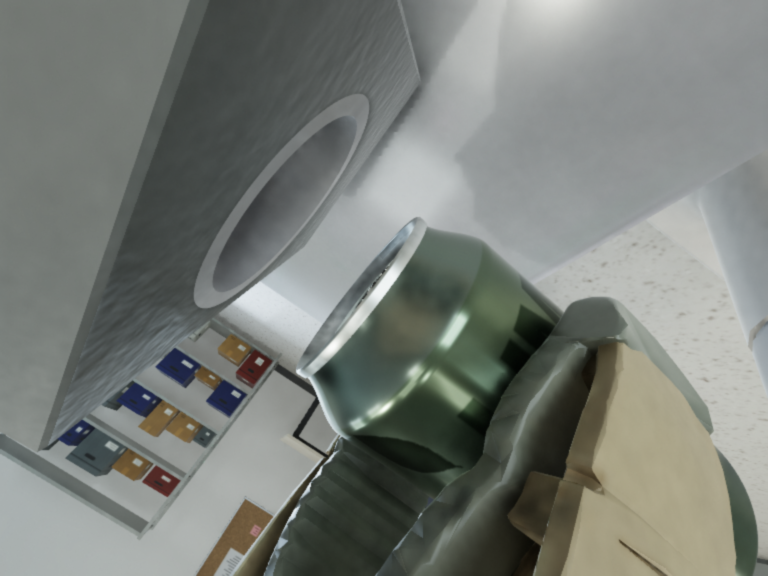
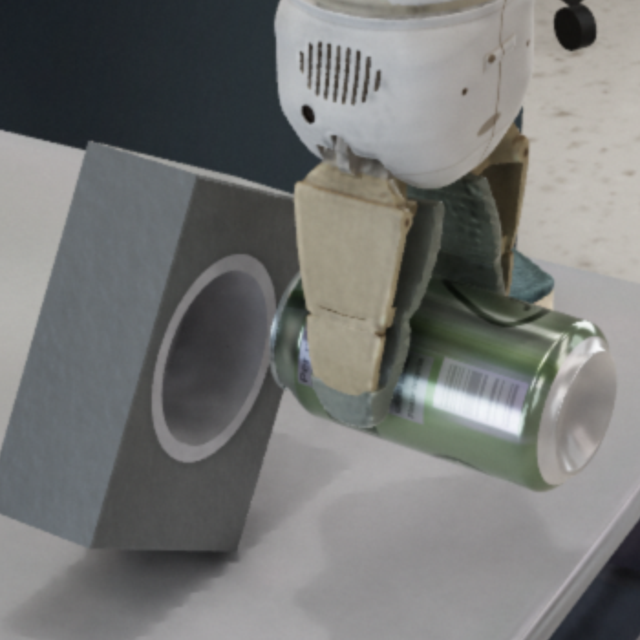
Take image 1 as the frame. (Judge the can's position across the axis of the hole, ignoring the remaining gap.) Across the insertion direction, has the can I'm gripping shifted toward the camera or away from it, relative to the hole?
It has shifted toward the camera.

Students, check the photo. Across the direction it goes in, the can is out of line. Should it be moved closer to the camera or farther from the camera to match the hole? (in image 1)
Farther

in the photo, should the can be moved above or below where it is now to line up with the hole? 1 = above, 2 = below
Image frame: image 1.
1

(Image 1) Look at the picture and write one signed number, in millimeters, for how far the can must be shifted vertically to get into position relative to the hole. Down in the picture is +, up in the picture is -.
-7.1 mm

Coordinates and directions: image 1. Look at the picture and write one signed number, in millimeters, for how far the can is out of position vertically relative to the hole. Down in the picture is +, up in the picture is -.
+7.1 mm
